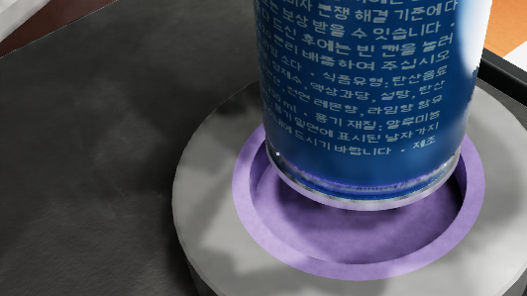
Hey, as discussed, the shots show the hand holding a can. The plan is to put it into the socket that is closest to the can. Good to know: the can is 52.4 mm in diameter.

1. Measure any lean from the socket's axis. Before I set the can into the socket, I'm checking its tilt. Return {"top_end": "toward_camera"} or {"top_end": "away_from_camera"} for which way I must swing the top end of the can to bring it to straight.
{"top_end": "toward_camera"}
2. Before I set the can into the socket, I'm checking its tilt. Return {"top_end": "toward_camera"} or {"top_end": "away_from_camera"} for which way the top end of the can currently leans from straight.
{"top_end": "away_from_camera"}
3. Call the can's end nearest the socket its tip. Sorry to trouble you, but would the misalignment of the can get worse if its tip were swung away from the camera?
No
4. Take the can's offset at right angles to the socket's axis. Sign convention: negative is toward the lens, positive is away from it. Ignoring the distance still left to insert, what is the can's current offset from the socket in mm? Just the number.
8.6
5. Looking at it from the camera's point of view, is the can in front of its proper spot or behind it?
behind
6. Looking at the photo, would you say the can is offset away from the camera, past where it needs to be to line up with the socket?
Yes
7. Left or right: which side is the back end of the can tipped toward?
Right
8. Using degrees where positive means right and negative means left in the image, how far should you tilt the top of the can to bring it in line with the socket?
-3°
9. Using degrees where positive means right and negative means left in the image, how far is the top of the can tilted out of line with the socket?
3°
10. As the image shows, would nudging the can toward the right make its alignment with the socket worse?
Yes
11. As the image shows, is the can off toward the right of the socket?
Yes
